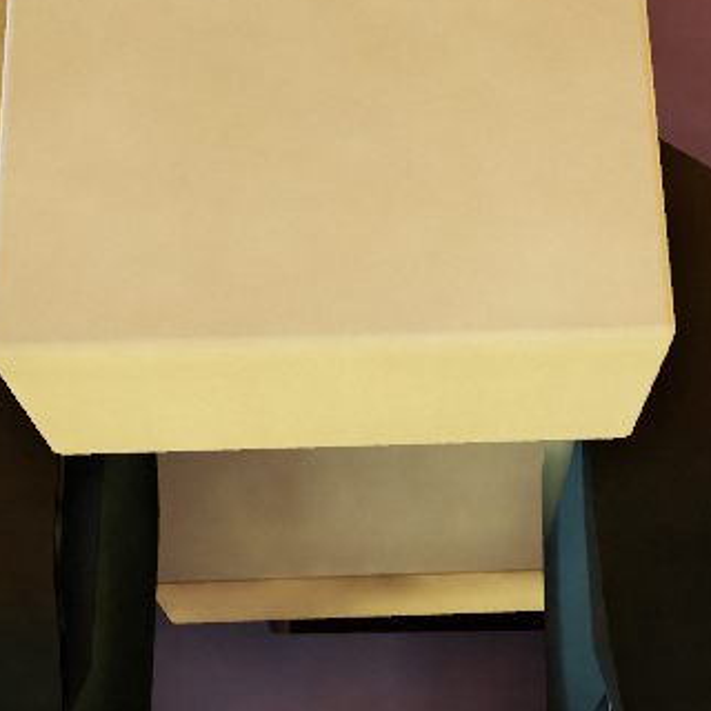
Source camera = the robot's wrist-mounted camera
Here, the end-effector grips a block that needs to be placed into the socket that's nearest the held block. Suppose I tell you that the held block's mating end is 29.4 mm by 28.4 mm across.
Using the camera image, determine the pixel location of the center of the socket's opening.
(456, 441)

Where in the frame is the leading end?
(360, 429)

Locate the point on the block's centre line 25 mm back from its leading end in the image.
(351, 318)

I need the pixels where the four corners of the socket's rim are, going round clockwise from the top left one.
(277, 264), (629, 263), (648, 629), (268, 633)

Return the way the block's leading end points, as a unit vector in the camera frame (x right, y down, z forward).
[-0.04, 0.36, 0.93]

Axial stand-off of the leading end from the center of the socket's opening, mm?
Hard to tell from nearly end-on: about 0 to 8 mm. A side view would settle it.

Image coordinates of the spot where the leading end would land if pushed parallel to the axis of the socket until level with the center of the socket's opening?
(361, 443)

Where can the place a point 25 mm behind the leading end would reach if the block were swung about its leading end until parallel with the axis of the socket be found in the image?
(350, 328)

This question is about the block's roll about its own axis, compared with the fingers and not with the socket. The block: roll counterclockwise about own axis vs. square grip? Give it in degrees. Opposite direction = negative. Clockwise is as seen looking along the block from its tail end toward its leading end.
1

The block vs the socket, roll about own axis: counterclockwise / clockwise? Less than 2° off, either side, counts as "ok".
ok

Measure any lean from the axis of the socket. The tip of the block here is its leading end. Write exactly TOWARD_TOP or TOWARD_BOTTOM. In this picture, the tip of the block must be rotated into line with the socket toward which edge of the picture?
TOWARD_TOP

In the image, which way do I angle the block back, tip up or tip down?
Tip up
